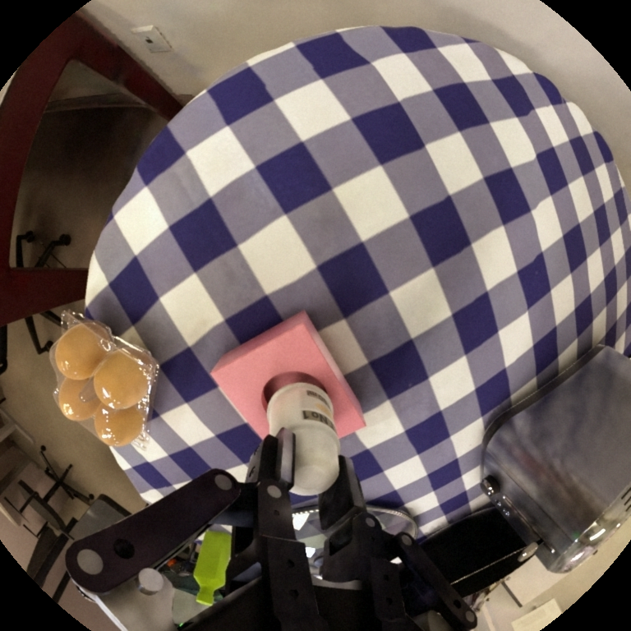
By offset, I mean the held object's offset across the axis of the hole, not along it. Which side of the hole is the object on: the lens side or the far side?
the far side

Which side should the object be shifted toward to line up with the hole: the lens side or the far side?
the lens side

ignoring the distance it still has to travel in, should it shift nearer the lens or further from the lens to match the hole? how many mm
nearer the lens, 5.6 mm

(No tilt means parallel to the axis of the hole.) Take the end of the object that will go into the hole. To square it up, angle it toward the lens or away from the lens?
Toward the lens

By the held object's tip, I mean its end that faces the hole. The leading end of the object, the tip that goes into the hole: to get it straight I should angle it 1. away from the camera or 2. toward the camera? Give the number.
2

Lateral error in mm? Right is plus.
4.4 mm

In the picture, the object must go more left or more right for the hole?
More left

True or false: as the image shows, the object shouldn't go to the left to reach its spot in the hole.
False

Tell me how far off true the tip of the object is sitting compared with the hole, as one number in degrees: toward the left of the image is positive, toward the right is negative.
4°

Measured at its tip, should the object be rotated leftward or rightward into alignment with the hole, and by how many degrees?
Rightward, 4°
